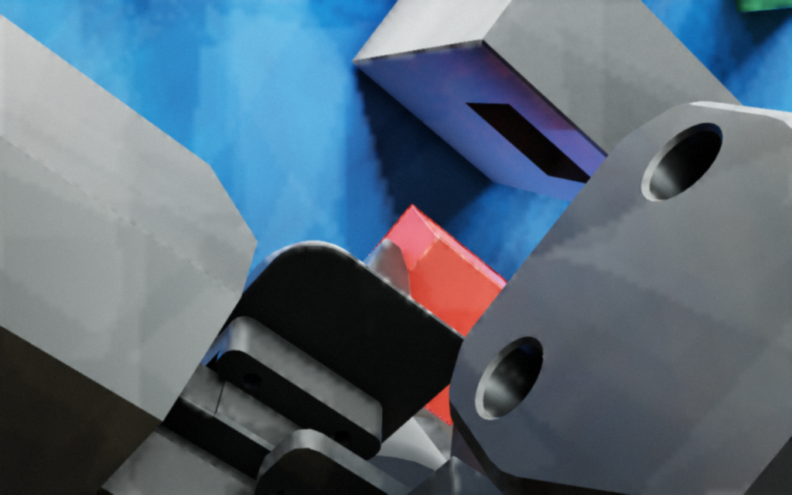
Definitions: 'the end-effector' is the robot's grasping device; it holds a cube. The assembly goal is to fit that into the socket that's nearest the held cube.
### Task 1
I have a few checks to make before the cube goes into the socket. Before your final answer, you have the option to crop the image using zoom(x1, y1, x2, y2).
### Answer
zoom(300, 0, 780, 480)
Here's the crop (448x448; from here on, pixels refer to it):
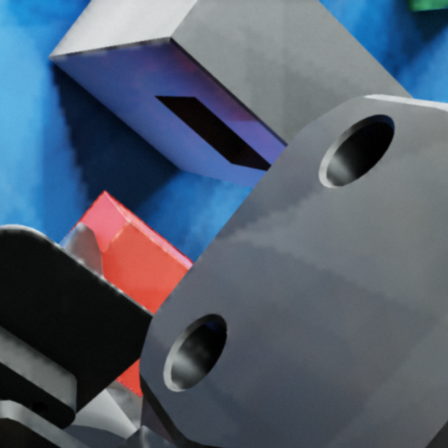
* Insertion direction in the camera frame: [0.60, -0.80, 0.03]
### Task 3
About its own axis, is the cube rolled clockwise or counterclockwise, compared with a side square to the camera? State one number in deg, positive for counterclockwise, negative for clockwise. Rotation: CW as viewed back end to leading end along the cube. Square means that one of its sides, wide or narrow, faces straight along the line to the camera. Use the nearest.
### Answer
-23
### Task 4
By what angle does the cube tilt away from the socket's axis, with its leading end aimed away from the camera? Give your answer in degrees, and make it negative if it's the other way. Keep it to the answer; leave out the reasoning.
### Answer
-7
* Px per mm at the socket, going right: 3.8
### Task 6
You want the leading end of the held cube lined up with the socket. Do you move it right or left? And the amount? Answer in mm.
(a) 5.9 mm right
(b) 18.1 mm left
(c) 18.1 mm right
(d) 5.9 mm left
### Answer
d
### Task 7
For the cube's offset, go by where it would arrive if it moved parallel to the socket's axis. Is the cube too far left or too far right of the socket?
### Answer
right
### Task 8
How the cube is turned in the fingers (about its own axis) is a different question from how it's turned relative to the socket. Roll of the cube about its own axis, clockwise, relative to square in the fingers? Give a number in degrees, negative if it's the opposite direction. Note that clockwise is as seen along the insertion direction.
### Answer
-1
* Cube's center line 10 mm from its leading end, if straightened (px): [137, 276]
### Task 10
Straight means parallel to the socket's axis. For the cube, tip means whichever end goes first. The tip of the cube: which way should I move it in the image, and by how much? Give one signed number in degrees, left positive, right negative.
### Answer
4°
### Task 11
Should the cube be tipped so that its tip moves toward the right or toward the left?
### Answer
Its tip should move toward the left.
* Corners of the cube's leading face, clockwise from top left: [104, 189], [191, 260], [228, 299], [129, 219]
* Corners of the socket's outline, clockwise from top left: [153, 95], [195, 96], [281, 174], [231, 163]
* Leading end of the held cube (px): [163, 241]
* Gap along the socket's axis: 32.5 mm
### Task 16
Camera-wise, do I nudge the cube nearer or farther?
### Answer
farther
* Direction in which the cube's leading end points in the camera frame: [0.64, -0.76, -0.11]
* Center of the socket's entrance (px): [214, 133]
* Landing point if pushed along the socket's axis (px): [246, 131]
